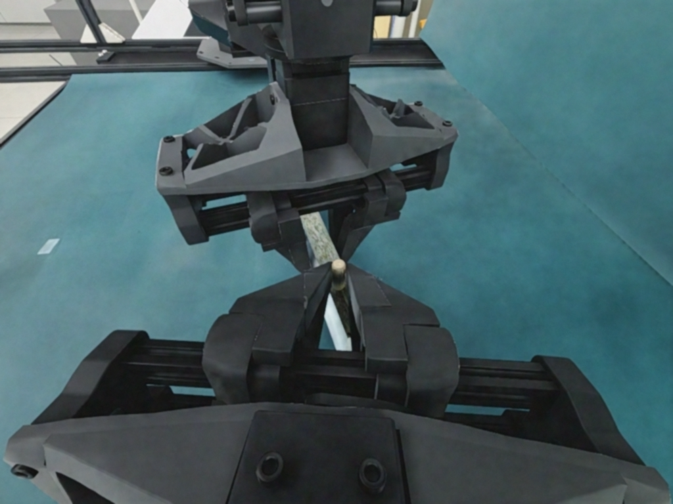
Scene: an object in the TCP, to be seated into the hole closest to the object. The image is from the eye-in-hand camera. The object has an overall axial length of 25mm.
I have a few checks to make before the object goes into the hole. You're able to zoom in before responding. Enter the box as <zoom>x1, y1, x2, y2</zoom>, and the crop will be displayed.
<zoom>280, 230, 380, 330</zoom>
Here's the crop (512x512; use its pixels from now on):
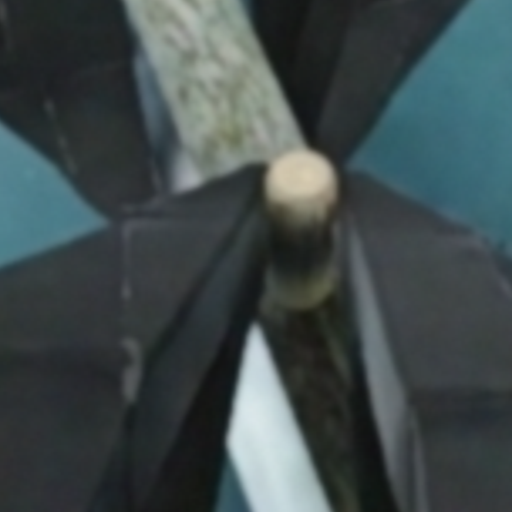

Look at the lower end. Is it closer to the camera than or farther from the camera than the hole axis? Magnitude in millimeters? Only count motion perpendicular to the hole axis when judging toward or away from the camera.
Closer, 2.3 mm

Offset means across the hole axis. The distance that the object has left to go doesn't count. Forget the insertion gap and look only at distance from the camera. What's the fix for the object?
Move it away from the camera.
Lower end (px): [298, 288]
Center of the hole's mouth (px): [304, 282]
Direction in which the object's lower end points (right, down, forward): [-0.01, 0.63, 0.78]
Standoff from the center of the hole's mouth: 2.1 mm
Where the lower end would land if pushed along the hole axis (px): [298, 297]
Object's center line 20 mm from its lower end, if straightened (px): [305, 195]
